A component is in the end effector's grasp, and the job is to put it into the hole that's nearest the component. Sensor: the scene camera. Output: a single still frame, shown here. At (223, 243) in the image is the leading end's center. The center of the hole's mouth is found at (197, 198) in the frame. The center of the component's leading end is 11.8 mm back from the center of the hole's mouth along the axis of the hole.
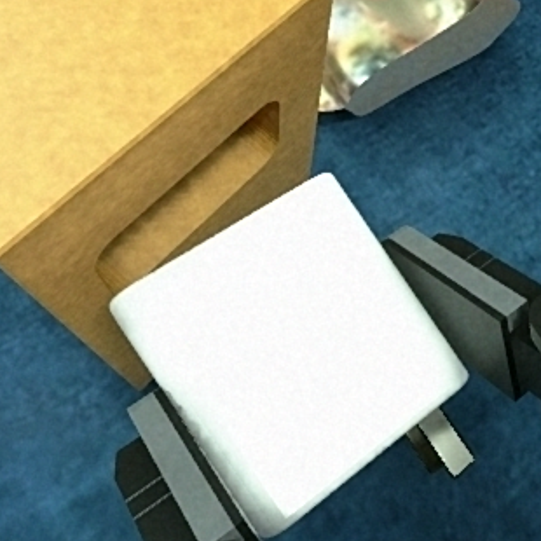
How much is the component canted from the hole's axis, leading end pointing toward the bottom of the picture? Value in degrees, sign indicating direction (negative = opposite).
-15
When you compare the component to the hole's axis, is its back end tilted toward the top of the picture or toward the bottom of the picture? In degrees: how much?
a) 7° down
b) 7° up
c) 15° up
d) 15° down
d
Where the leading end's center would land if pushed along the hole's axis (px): (181, 206)
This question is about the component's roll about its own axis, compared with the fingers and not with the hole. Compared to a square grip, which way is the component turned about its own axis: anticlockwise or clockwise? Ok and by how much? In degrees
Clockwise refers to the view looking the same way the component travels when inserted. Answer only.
Clockwise, 1°
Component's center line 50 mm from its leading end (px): (361, 447)
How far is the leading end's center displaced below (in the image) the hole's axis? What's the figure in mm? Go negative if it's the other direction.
+3.5
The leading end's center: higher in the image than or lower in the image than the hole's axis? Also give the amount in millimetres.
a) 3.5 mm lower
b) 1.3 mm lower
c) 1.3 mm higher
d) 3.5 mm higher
a
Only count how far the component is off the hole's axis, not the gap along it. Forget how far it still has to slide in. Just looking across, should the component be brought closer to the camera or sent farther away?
farther away
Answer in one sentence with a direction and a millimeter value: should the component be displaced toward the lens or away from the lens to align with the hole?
It should be displaced 3.7 mm away from the lens.
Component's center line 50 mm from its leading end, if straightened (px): (411, 405)
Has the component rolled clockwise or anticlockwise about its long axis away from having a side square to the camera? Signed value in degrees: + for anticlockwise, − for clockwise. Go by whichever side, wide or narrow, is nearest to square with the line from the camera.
-10
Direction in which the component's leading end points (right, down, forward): [-0.57, -0.82, 0.04]
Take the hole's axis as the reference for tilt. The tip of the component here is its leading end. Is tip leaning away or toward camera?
toward
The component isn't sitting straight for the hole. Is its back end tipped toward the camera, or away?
Away
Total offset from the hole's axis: 5.1 mm
